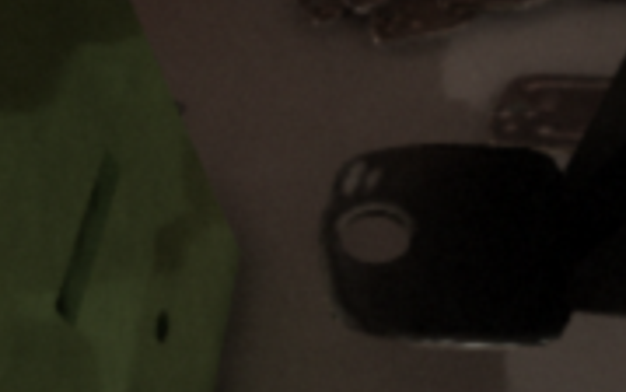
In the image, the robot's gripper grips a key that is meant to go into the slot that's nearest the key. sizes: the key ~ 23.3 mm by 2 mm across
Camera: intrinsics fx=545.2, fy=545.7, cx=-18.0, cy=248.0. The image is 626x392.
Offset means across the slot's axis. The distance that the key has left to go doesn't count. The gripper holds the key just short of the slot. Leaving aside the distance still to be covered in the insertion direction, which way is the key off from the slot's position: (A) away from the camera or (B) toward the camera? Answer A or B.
A

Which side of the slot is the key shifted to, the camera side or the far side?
The far side, 3.2 mm.

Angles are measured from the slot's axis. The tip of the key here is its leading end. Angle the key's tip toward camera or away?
away

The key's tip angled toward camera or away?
toward
